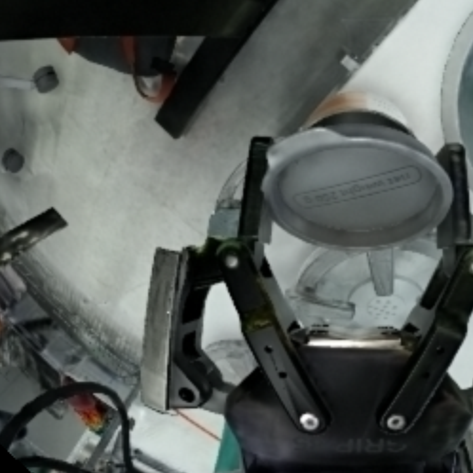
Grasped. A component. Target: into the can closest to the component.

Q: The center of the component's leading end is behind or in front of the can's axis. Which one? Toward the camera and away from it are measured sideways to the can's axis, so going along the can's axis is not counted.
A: in front
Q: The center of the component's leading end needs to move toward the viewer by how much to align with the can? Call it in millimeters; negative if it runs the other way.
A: -8.4
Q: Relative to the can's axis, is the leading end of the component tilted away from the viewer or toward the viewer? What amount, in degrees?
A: toward, 27.8 degrees
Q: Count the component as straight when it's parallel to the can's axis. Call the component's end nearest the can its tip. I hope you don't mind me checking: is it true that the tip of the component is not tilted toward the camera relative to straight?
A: No
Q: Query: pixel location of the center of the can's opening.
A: (355,179)
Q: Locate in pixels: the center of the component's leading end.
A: (357,186)
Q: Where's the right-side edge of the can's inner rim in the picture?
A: (425,180)
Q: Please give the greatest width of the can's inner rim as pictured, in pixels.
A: 139 px
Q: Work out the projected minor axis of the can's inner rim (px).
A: 128 px
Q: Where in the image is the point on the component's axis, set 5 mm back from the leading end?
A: (356,197)
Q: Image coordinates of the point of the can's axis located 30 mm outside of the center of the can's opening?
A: (354,211)
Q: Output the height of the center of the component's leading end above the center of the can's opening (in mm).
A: 26.4 mm
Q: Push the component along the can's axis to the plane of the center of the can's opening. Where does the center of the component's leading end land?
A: (357,162)
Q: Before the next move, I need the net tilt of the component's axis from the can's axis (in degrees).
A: 27.8 degrees
